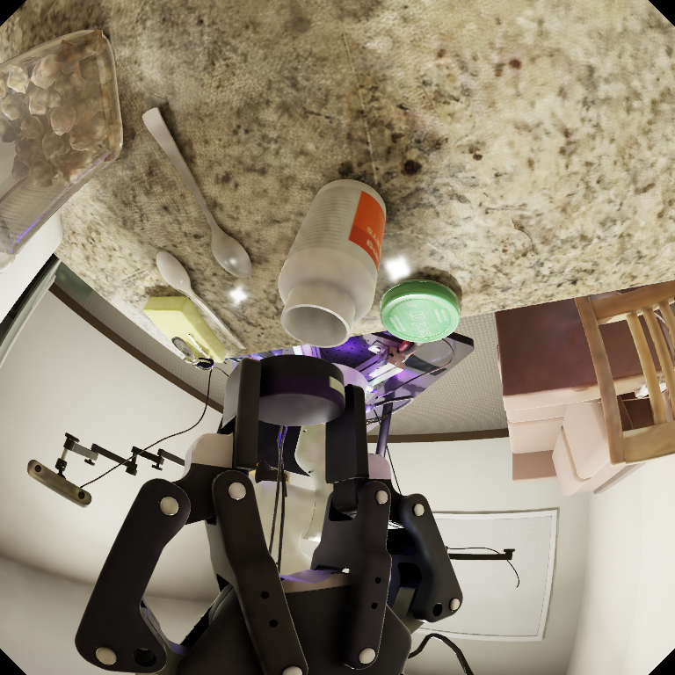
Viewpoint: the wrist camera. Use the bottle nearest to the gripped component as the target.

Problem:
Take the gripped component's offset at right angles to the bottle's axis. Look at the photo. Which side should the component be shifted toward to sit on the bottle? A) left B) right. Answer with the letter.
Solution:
B
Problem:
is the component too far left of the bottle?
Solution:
yes
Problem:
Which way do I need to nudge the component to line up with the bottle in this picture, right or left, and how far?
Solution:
Right, 2.6 mm
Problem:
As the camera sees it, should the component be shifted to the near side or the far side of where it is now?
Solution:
the far side
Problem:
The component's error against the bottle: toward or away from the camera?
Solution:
Toward
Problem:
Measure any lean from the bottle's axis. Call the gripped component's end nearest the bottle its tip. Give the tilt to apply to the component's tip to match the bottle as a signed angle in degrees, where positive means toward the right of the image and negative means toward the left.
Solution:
+13°
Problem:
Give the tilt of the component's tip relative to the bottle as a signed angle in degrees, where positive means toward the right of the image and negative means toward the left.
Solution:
-13°
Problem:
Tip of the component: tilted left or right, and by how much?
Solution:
Left by 13°
